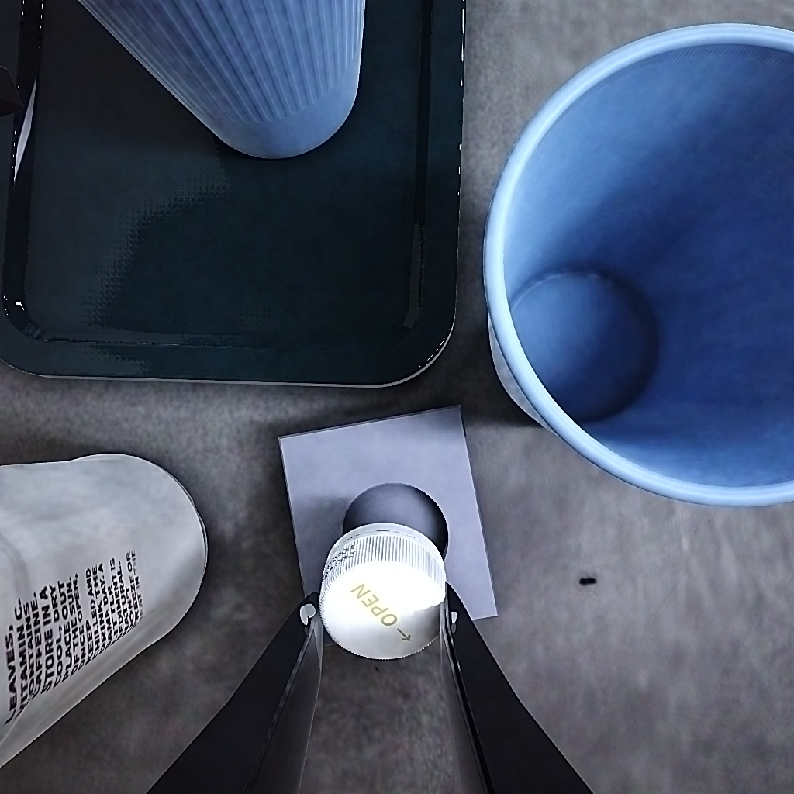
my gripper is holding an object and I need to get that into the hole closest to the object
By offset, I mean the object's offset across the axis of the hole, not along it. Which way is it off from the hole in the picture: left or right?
Left
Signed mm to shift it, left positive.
-1 mm
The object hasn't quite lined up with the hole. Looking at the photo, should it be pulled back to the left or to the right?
It should be pulled back to the right.
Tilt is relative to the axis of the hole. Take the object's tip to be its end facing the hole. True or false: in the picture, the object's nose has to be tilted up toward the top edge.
False
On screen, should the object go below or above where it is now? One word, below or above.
above
